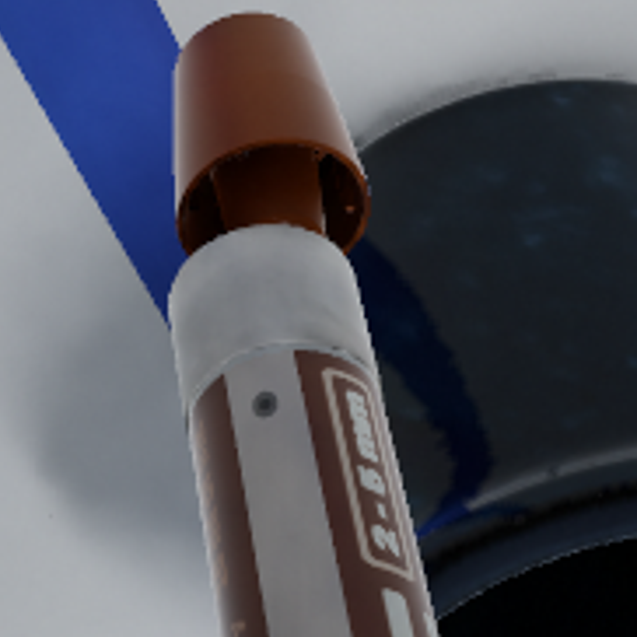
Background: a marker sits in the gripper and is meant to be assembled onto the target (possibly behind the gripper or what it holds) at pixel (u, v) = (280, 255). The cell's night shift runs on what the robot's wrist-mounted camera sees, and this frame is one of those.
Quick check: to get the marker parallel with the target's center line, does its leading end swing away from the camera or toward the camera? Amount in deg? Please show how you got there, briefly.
If it were straight, the marker would be seen about 44° from end-on
It's seen about 42° from end-on
Its tail end leans 44 - 42 = 2° toward the camera, so its leading end points away from the camera
Answer: toward, 2°
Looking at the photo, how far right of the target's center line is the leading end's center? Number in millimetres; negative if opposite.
-2.5
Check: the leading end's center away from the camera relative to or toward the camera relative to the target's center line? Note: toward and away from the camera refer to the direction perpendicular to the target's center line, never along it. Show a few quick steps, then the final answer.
Leading end at (261, 295), target at (280, 255)
Gap along the axis ≈ 0.5 mm
Pushed straight on, it lands at (260, 292)
Its miss has a component of 32.5 px away from the camera
Scale that way ≈ 7.73 px/mm
Offset = 32.5 / 7.73 = 4.2 mm
Answer: away
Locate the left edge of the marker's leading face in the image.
(169, 314)
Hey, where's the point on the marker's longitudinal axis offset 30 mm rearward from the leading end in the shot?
(306, 526)
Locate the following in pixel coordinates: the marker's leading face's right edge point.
(354, 276)
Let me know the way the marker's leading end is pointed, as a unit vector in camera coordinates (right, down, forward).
[-0.04, -0.72, 0.70]
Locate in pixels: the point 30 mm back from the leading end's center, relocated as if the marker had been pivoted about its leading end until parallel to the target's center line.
(304, 532)
